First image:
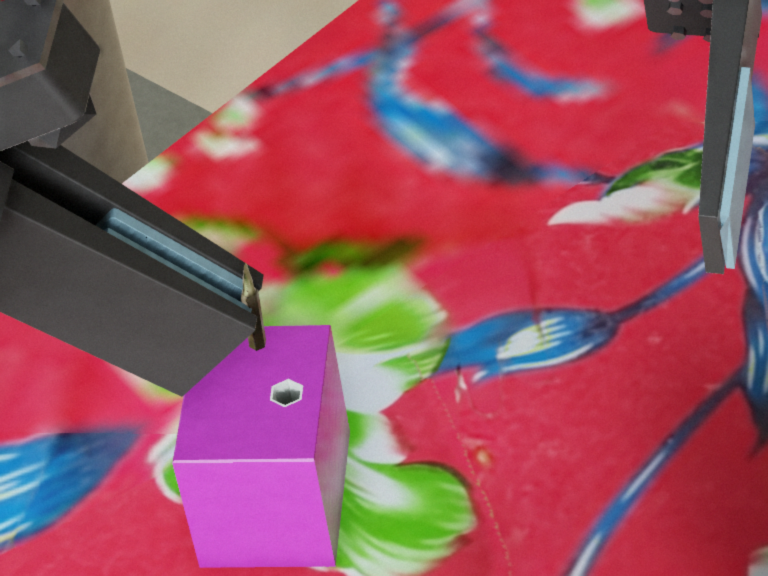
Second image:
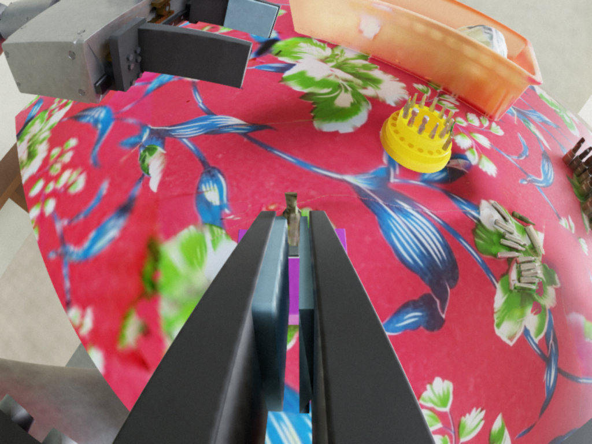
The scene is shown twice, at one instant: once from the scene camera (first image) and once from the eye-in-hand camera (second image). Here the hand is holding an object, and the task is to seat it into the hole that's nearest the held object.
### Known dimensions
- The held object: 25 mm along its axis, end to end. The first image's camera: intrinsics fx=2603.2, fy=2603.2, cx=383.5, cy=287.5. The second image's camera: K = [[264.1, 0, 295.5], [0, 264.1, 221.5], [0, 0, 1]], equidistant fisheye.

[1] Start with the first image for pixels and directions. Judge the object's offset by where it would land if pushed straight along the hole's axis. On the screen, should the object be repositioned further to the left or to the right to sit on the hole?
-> It should be repositioned further to the right.
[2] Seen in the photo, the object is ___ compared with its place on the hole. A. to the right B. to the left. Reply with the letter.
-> B
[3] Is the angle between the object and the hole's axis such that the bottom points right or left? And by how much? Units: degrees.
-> 1.9 degrees left
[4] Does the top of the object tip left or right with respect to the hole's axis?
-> Right
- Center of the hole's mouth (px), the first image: (286, 392)
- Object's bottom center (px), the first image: (257, 344)
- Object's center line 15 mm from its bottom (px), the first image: (250, 298)
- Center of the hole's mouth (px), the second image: (293, 248)
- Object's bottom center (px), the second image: (293, 240)
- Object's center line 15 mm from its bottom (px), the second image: (292, 215)
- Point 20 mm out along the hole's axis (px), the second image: (292, 224)
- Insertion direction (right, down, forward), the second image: [0.01, 0.46, 0.89]
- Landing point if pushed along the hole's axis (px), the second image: (294, 259)
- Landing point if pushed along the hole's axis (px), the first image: (268, 394)
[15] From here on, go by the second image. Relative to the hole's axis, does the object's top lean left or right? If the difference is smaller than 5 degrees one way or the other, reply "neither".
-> neither
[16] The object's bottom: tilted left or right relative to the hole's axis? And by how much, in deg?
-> 0.7 degrees right
